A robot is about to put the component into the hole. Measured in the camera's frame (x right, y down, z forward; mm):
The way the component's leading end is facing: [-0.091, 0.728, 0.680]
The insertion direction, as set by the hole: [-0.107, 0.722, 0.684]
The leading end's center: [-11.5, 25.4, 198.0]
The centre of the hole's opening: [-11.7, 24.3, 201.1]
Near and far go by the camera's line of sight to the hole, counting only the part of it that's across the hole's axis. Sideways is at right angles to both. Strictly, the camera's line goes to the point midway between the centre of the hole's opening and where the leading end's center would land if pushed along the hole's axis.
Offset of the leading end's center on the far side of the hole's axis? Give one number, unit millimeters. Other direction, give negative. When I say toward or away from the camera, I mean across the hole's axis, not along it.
-3

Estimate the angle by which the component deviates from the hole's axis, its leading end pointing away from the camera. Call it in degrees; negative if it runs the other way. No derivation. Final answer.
0

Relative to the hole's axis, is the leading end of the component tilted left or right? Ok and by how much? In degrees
right, 1°
